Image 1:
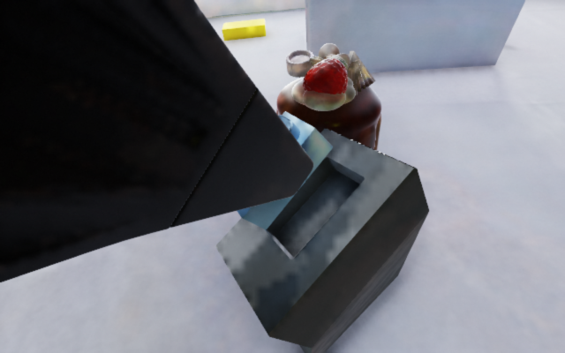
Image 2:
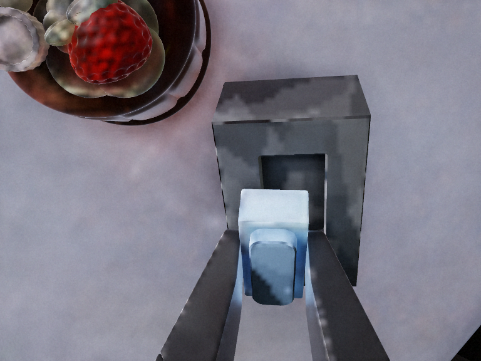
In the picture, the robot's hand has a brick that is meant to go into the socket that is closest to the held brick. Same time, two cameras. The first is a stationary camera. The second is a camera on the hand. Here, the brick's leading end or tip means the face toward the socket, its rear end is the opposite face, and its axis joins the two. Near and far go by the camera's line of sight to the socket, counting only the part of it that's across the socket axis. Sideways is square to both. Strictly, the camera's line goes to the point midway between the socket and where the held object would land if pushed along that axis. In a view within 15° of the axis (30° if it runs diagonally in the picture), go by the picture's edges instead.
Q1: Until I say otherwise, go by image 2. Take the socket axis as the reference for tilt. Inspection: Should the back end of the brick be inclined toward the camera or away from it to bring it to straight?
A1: The back end should be inclined 9° toward the camera.
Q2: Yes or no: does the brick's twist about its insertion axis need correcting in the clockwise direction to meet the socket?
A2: No
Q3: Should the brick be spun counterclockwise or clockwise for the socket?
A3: Counterclockwise
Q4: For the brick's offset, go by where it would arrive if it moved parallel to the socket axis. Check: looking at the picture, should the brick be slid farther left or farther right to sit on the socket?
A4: Farther right
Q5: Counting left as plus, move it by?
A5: -5.1 mm
